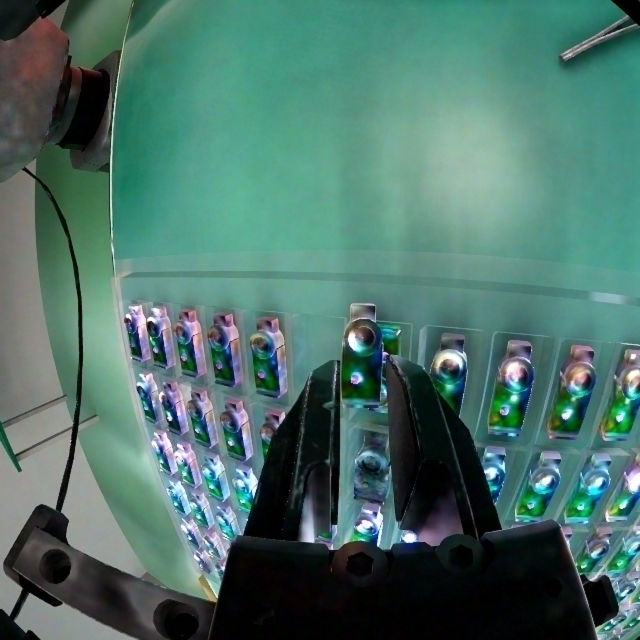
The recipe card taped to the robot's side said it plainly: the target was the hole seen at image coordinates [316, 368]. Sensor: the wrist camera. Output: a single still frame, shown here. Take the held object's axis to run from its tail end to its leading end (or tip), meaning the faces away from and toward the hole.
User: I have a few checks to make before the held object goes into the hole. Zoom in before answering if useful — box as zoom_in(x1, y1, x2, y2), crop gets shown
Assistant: zoom_in(240, 220, 500, 480)
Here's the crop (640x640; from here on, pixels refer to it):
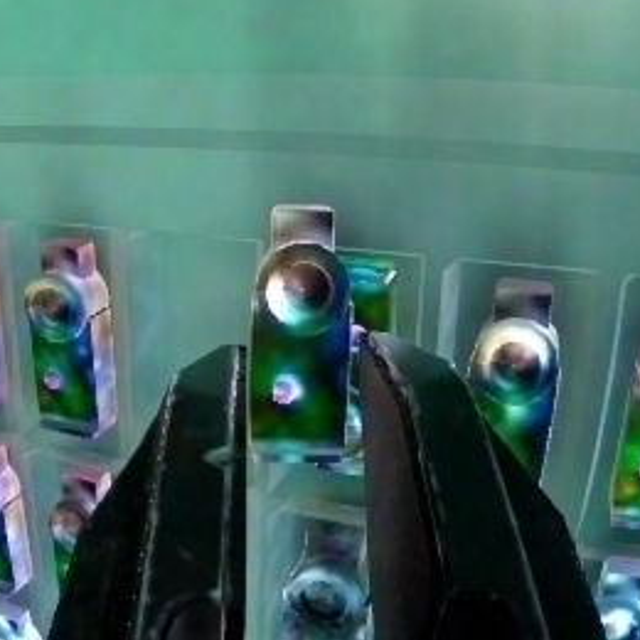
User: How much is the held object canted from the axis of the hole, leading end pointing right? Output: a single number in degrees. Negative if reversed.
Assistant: -20.1
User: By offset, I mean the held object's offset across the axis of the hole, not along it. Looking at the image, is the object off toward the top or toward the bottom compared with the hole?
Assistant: It's off toward the top of the image.
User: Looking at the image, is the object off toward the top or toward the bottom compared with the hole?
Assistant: It's off toward the top of the image.
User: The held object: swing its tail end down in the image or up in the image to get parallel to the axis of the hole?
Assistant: down
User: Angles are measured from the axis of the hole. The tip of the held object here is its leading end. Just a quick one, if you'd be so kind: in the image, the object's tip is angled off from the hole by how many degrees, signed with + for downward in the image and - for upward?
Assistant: +7.8°
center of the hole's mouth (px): (189, 366)
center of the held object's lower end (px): (298, 327)
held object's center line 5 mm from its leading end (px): (300, 335)
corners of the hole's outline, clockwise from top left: (122, 230), (256, 242), (254, 493), (133, 467)
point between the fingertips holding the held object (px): (298, 348)
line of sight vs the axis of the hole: 33.2 degrees
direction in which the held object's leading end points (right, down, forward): [0.07, -0.12, 0.99]
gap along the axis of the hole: 5 mm
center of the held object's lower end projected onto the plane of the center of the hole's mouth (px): (308, 316)
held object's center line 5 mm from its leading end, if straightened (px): (287, 339)
